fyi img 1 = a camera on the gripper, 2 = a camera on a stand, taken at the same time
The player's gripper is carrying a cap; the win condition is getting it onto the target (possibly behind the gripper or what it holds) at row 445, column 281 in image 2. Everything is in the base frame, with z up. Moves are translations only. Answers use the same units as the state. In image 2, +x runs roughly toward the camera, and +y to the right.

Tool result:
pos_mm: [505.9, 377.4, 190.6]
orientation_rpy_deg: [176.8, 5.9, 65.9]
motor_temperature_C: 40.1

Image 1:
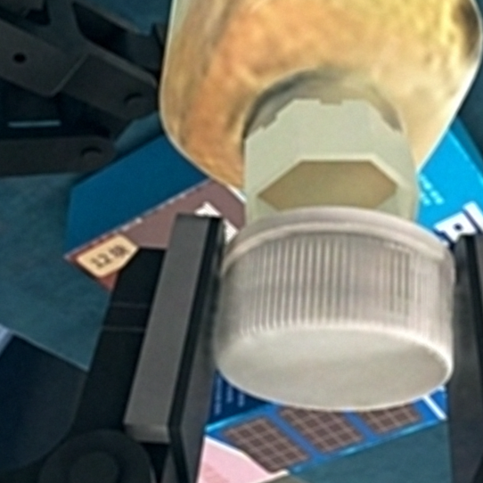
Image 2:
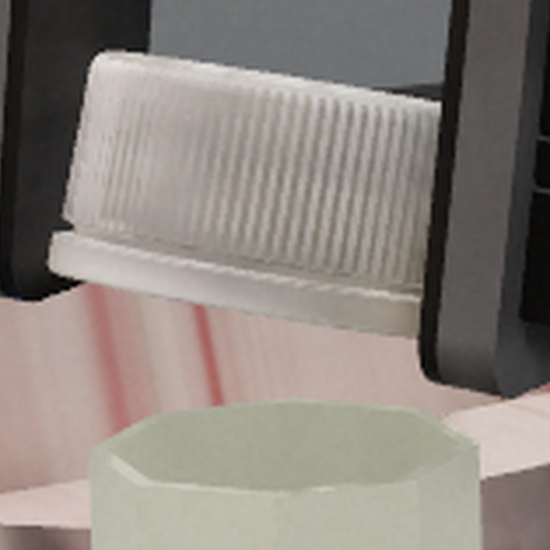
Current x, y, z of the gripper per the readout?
[505.9, 377.4, 190.6]
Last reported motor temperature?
40.1 C
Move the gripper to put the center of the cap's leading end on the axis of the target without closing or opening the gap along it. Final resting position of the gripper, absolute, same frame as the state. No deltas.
[505.6, 377.5, 190.6]
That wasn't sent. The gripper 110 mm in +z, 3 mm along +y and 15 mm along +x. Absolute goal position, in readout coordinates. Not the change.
[520.9, 380.4, 300.6]
